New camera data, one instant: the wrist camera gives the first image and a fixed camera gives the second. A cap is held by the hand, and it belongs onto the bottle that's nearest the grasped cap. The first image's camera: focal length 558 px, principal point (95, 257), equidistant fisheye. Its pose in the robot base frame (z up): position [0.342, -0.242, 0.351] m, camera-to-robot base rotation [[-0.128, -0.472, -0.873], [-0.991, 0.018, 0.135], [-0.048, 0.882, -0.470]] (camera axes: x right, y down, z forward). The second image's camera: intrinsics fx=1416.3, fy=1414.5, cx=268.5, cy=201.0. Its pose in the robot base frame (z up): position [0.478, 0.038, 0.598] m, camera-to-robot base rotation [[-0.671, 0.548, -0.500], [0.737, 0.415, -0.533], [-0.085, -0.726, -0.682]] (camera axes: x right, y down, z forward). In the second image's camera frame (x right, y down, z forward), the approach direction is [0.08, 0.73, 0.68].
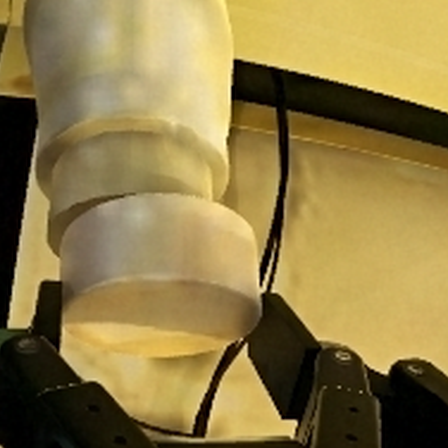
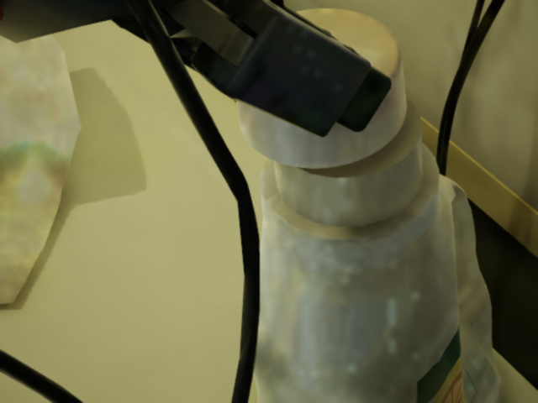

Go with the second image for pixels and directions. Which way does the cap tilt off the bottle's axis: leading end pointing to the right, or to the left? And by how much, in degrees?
Right, 1.3°
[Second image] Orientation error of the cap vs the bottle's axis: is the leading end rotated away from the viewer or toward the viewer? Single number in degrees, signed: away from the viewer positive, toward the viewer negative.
+0.2
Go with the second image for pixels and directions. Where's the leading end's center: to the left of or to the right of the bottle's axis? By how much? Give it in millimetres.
Left, 8.1 mm
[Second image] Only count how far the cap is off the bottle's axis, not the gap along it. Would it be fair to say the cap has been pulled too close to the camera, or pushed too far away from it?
pushed
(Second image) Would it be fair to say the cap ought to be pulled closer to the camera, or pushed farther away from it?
pulled
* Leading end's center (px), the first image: (158, 247)
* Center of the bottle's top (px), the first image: (131, 242)
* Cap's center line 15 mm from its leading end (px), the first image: (159, 290)
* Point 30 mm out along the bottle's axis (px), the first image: (129, 329)
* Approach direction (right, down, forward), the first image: [0.05, -0.88, 0.47]
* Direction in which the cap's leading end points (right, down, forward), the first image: [0.03, -0.87, 0.49]
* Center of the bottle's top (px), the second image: (345, 126)
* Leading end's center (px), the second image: (322, 114)
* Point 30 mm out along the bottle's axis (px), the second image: (341, 62)
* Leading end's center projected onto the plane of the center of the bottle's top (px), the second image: (323, 121)
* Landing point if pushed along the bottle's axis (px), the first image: (158, 238)
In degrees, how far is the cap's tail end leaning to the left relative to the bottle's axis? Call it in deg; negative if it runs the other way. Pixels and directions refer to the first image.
-0.8
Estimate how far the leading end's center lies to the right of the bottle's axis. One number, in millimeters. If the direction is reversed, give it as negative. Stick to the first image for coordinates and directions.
+8.7
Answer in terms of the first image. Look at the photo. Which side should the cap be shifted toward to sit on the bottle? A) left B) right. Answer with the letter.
A
